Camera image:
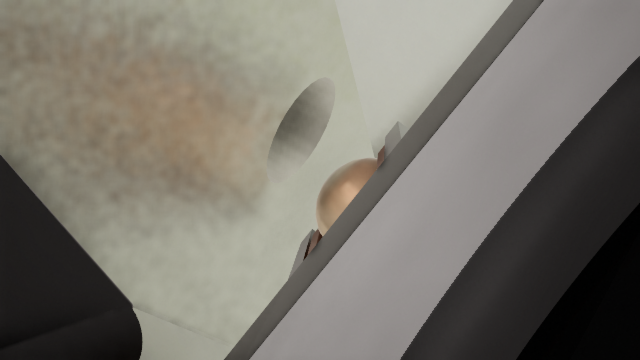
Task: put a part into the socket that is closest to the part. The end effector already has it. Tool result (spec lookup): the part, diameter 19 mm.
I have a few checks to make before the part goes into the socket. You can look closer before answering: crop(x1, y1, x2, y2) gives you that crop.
crop(160, 60, 390, 290)
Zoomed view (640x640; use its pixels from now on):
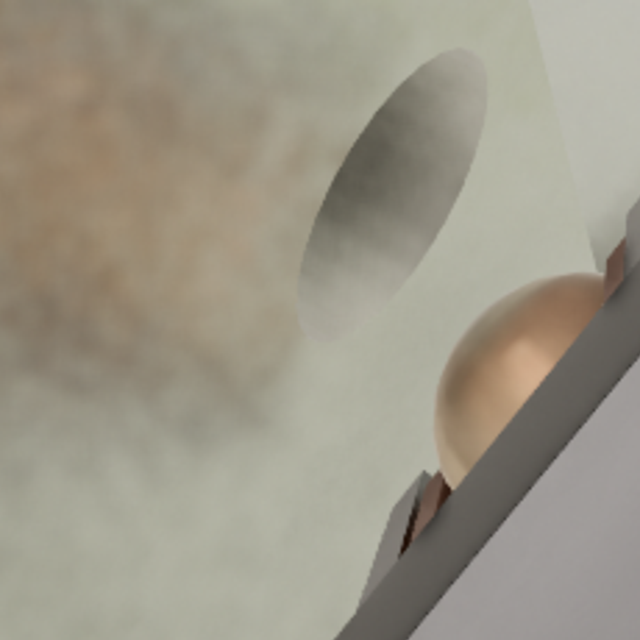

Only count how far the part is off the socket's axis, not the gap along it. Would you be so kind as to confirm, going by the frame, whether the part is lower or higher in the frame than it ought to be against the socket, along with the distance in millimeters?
Lower, 4.3 mm

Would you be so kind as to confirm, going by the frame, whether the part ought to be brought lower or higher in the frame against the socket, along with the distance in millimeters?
Higher, 4.3 mm

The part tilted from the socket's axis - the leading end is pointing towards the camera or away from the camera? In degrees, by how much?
Away, 1.1 degrees

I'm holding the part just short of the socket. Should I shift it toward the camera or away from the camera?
I should shift it toward the camera.

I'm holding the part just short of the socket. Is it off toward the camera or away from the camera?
It's off away from the camera.

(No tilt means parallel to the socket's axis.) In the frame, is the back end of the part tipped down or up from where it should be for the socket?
down

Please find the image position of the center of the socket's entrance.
[395, 198]

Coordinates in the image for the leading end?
[480, 323]

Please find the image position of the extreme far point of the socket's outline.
[442, 227]

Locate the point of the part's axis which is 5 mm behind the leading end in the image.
[533, 374]

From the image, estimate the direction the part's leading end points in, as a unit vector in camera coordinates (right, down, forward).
[-0.68, -0.66, 0.31]

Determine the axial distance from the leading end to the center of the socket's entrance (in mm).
7.1 mm

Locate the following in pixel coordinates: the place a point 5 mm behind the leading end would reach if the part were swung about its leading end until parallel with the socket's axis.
[544, 360]

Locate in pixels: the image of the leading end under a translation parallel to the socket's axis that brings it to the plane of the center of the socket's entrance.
[391, 272]
